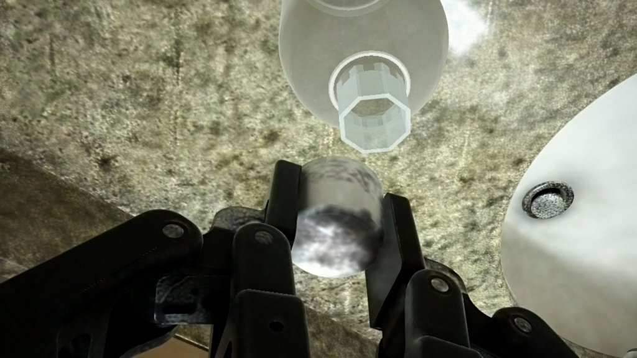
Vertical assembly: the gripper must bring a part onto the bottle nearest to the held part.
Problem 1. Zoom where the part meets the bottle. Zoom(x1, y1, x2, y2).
zoom(210, 50, 480, 320)
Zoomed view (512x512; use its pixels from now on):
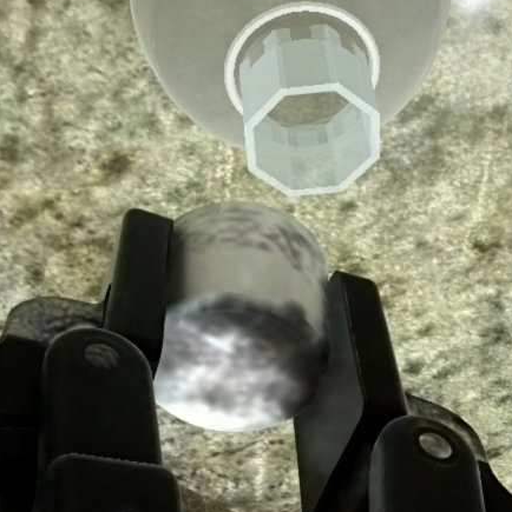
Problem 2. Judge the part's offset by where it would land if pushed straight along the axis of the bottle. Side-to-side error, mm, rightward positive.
-14 mm
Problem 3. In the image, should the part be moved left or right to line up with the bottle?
Right
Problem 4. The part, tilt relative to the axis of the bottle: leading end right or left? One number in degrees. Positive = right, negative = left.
4
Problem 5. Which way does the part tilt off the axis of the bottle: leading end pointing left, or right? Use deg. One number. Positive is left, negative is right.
-4
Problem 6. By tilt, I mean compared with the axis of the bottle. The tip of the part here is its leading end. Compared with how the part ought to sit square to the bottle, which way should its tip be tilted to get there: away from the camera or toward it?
Toward it
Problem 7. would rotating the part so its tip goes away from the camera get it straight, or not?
no
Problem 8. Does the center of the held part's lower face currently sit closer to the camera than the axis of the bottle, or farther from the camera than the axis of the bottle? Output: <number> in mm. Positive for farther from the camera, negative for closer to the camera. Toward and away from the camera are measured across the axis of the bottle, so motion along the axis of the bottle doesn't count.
12
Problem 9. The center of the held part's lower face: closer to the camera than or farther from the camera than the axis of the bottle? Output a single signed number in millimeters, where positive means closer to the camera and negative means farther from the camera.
-12
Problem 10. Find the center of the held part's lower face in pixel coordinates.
[237, 274]
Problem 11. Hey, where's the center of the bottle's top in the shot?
[312, 142]
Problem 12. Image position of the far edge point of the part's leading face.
[246, 339]
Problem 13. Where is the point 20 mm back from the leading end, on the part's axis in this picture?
[231, 362]
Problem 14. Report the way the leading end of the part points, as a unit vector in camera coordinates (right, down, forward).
[0.07, -0.61, 0.79]
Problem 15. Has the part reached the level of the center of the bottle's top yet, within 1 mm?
no
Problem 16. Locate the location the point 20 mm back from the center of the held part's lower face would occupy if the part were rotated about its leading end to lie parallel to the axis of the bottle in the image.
[242, 365]
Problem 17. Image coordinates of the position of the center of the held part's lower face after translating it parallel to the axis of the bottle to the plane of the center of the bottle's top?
[234, 210]
